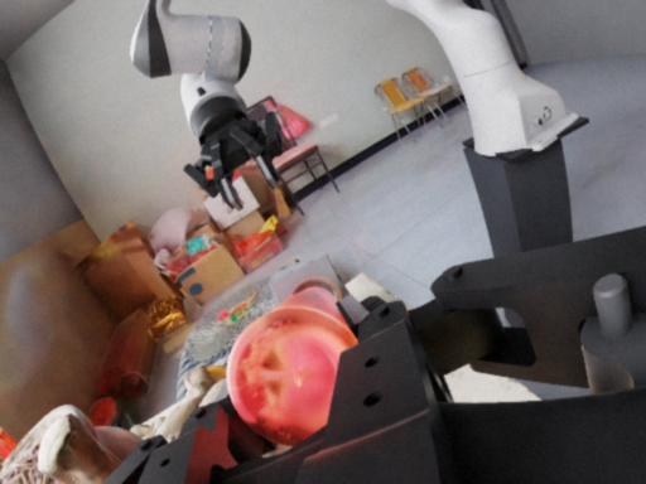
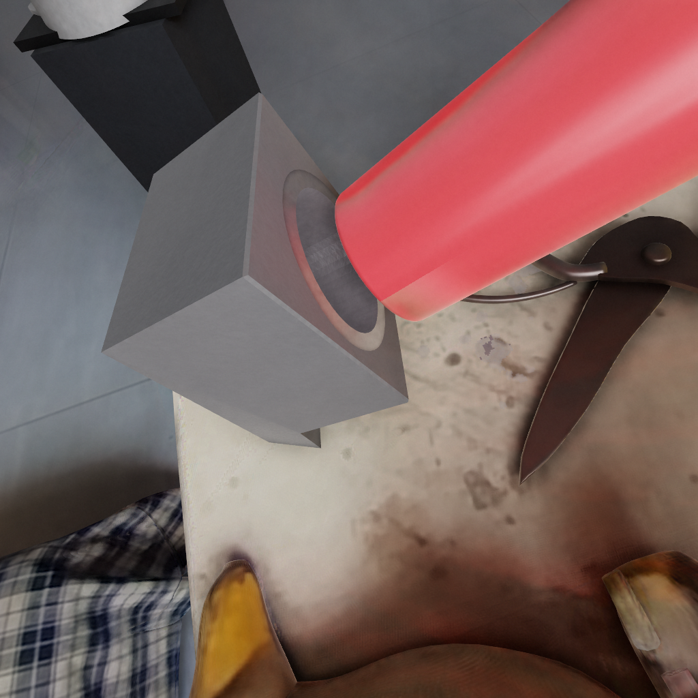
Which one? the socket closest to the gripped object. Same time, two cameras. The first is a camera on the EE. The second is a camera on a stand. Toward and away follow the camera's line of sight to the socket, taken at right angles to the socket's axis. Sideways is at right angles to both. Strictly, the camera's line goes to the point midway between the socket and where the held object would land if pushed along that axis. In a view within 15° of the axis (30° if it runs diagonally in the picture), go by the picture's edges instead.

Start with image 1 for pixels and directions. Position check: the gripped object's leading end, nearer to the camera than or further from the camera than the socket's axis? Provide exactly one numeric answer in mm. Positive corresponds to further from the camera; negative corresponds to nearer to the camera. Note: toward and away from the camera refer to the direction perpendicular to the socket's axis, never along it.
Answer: 4.0

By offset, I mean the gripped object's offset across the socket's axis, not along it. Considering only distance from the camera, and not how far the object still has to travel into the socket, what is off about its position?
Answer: It is too far from the camera

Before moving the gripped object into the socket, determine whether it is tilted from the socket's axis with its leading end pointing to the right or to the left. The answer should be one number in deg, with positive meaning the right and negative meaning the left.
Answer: 2

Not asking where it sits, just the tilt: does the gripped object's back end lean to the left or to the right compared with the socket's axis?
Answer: Left

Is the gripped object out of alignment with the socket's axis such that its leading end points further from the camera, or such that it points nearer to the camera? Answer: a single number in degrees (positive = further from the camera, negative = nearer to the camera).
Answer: 12

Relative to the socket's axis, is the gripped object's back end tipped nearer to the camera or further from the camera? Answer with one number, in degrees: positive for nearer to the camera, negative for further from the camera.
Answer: 12
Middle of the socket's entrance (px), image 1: (314, 301)
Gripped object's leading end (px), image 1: (315, 308)
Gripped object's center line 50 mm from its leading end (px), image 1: (313, 315)
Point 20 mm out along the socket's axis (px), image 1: (315, 307)
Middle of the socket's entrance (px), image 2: (342, 260)
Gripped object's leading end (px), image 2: (383, 257)
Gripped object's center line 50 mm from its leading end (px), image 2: (597, 108)
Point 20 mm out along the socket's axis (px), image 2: (414, 225)
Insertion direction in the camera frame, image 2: [-0.85, 0.32, 0.41]
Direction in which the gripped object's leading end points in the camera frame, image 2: [-0.73, 0.42, 0.55]
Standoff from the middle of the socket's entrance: 9.8 mm
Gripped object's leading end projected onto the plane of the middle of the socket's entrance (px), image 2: (350, 273)
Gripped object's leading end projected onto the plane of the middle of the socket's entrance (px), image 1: (314, 305)

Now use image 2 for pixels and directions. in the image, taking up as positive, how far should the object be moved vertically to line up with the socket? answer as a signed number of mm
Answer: +3.7 mm
